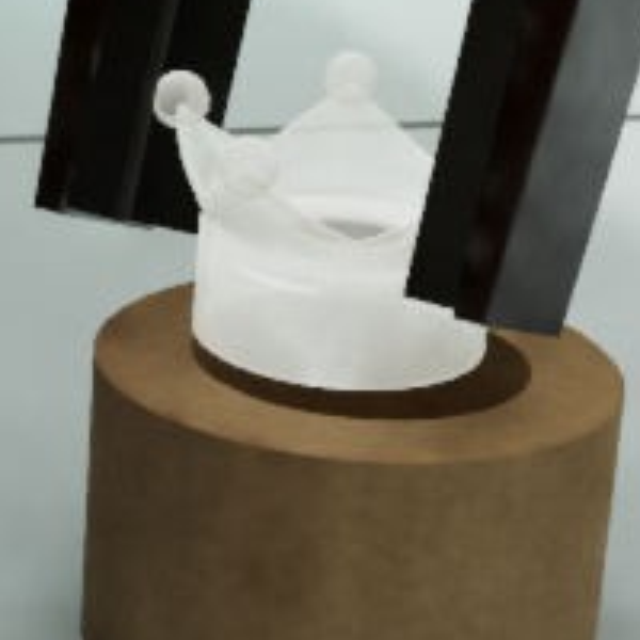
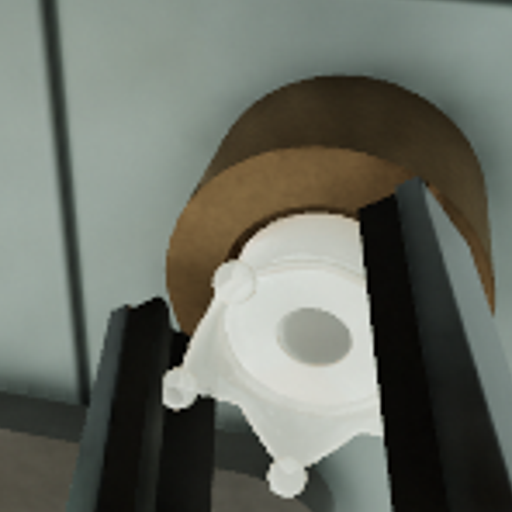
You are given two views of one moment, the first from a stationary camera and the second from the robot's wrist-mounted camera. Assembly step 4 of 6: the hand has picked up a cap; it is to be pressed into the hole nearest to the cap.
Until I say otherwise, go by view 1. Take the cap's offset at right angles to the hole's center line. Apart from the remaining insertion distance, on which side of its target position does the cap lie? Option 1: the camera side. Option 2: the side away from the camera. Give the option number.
1
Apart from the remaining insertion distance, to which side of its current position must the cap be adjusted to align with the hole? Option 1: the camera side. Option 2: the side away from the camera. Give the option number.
2
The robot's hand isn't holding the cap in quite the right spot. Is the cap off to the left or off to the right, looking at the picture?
It's off to the left.
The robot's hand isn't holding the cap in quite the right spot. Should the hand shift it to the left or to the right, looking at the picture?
It should shift it to the right.
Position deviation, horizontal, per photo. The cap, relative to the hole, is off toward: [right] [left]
Left
